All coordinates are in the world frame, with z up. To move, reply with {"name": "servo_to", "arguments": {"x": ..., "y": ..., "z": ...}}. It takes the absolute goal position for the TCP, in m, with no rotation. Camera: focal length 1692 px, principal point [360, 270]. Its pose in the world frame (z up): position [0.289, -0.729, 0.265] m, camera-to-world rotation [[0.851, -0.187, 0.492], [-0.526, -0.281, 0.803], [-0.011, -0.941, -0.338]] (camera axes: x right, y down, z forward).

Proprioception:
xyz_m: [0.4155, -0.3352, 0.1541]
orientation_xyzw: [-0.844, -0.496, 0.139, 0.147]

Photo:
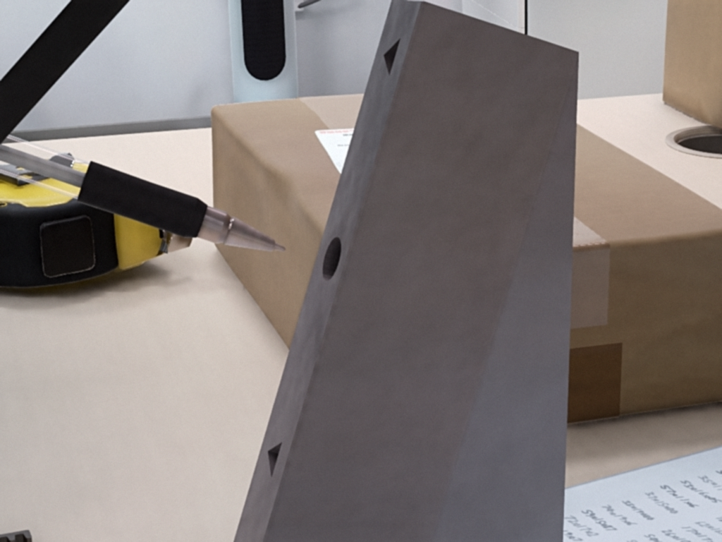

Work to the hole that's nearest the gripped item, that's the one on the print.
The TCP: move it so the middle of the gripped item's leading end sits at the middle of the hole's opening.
{"name": "servo_to", "arguments": {"x": 0.4234, "y": -0.3449, "z": 0.1530}}
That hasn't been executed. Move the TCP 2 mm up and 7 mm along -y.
{"name": "servo_to", "arguments": {"x": 0.4155, "y": -0.3422, "z": 0.1561}}
